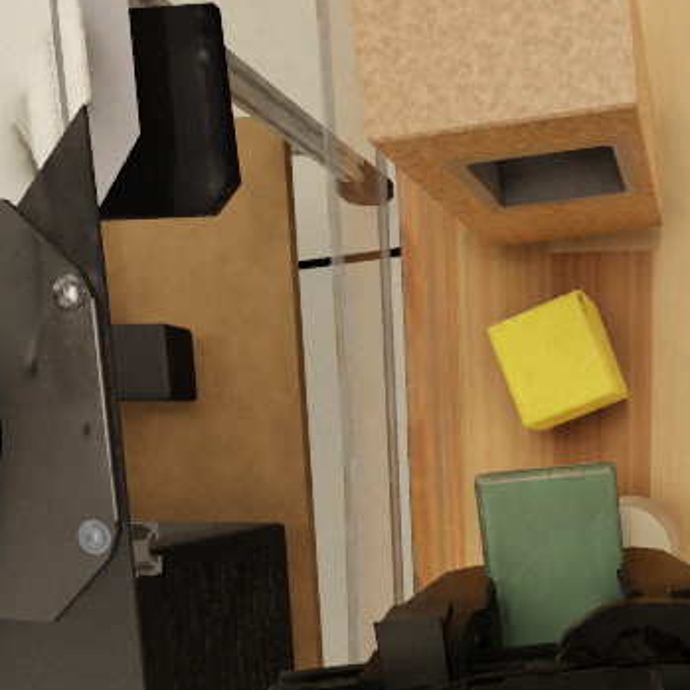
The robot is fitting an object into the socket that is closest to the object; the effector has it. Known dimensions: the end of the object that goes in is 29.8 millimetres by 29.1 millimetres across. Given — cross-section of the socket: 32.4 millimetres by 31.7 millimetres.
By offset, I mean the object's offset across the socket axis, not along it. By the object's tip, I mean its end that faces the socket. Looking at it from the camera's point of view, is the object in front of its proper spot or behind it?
front
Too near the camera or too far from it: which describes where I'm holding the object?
Too near the camera.
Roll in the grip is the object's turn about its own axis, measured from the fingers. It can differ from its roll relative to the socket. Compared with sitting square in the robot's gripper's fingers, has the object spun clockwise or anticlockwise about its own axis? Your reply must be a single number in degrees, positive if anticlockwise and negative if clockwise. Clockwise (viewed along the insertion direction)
2
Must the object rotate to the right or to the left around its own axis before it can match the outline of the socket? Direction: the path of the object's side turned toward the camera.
Left
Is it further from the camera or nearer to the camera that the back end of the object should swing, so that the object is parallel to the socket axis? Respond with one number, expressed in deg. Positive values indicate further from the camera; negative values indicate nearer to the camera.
1
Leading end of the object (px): [547, 467]
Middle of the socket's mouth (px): [551, 179]
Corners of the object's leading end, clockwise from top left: [472, 474], [489, 472], [610, 460], [615, 461]
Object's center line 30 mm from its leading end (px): [561, 597]
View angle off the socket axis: 72°
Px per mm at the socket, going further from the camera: 1.5
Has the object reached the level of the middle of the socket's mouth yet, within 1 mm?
No
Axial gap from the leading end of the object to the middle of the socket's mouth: 66 mm
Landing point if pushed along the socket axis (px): [517, 152]
